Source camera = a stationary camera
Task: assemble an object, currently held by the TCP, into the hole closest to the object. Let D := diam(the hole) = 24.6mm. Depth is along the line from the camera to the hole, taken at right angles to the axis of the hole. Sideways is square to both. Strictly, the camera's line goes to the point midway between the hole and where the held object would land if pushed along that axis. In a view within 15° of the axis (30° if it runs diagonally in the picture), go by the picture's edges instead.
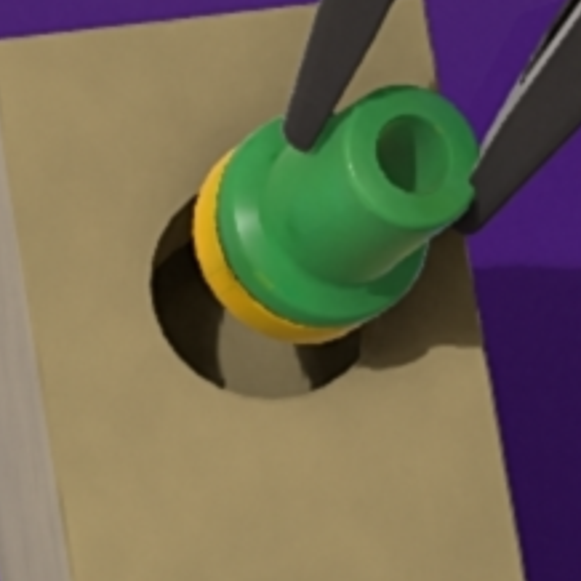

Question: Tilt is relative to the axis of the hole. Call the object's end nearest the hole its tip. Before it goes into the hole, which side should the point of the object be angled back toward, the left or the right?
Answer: It should be angled back toward the right.
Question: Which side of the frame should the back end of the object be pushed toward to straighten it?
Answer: Left
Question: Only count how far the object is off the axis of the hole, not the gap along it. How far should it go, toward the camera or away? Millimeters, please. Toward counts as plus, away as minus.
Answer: +4 mm
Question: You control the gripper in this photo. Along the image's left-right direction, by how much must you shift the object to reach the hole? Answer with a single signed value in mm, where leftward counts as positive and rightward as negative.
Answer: +1 mm
